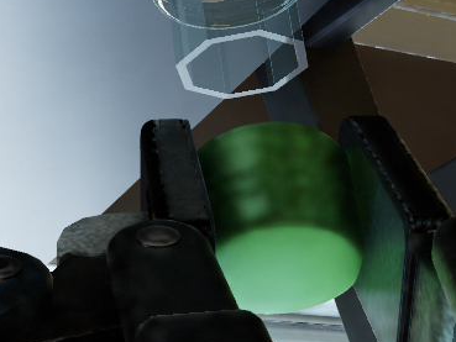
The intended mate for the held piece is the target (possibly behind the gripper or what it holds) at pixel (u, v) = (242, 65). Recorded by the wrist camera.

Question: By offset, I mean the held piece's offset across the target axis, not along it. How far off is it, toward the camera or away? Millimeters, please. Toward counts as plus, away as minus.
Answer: -9.8 mm
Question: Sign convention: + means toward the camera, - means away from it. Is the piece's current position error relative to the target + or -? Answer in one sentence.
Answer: The error is -.
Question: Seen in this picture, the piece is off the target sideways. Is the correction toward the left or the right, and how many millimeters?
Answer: Toward the left, 0.9 mm
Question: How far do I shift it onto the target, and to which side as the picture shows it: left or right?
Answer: 0.9 mm to the left
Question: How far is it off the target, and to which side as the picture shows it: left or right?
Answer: 0.9 mm to the right
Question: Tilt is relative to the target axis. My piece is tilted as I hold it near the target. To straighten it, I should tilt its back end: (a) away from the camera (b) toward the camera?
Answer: a
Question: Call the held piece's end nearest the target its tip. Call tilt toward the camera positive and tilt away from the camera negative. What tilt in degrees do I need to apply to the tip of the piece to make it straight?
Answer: +14°
